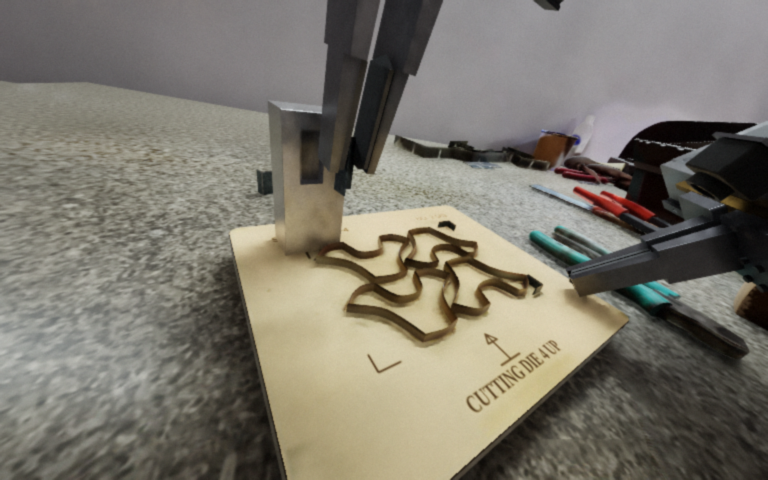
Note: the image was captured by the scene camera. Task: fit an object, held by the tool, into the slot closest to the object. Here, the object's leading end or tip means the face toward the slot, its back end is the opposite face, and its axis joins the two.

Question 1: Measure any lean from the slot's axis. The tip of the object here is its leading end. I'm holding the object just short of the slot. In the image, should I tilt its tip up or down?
Up

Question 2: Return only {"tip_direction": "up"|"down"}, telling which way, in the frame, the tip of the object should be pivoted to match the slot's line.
{"tip_direction": "up"}

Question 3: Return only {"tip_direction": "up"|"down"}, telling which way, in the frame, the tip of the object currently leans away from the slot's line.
{"tip_direction": "down"}

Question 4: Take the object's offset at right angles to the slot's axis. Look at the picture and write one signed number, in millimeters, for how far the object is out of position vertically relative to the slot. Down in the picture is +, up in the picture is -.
-2.2 mm

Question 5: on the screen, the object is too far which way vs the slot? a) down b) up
b

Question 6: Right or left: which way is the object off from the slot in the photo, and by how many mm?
Right, 8.8 mm

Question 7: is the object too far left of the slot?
no

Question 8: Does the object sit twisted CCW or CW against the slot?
It sits twisted 4.6° CW.

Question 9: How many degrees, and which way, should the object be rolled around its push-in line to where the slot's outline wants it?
4.6° counterclockwise.
